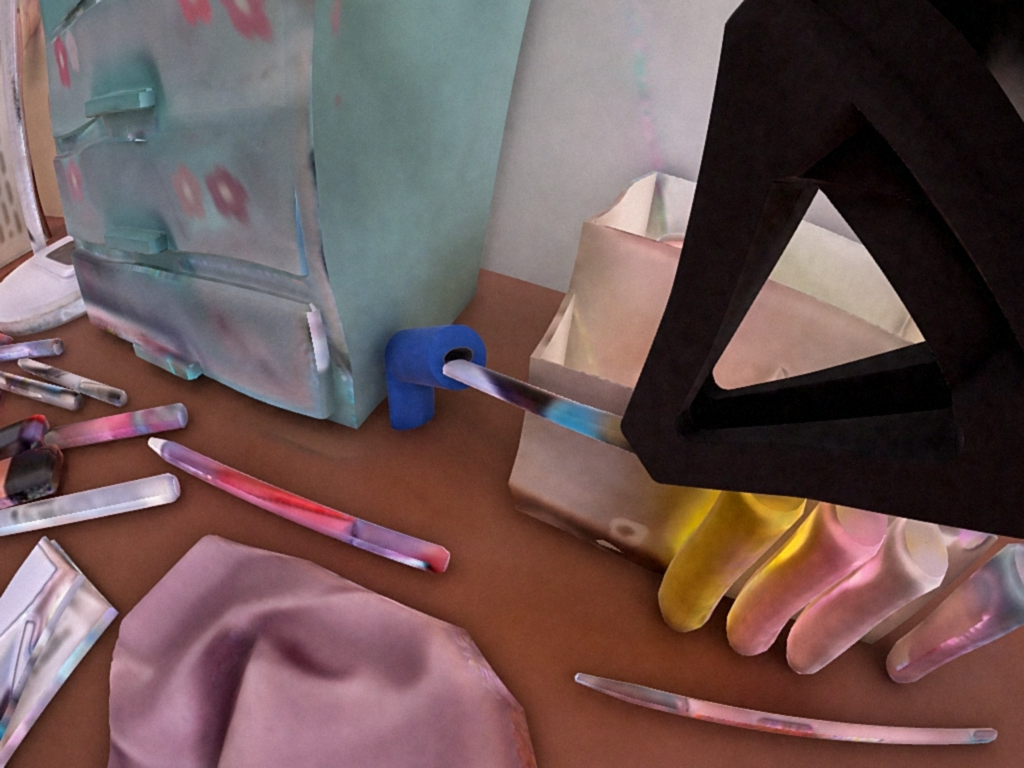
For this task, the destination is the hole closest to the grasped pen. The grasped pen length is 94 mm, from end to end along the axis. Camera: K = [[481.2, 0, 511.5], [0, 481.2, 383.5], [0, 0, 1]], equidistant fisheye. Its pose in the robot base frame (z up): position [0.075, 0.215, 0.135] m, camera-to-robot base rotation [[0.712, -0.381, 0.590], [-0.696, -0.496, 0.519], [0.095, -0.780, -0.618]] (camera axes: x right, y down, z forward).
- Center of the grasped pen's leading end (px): (451, 365)
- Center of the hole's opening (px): (458, 357)
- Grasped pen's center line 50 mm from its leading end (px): (580, 414)
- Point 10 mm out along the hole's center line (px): (474, 358)
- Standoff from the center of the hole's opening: 1.4 mm
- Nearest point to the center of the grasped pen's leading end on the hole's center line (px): (460, 357)
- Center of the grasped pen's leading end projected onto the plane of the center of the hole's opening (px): (449, 365)

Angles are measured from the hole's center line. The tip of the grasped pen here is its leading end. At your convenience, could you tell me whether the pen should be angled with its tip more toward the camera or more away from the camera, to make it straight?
Away

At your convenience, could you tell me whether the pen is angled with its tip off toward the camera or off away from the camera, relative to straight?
Toward

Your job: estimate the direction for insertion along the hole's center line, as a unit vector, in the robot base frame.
[0.11, 0.85, -0.51]

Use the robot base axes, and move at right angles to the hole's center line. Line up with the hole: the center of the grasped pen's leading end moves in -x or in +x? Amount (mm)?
+x, 3.9 mm

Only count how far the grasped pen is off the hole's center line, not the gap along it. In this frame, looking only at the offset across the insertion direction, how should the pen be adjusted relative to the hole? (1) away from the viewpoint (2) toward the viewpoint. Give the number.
1

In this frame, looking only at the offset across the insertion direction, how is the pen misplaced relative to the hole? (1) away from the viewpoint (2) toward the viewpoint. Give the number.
2

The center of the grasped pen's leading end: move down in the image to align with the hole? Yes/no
No

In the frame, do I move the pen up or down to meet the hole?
up

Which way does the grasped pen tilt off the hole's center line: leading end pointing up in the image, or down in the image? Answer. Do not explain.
Up

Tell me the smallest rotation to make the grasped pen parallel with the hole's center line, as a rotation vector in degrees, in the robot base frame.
[-14, -1, -5]
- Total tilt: 15 degrees
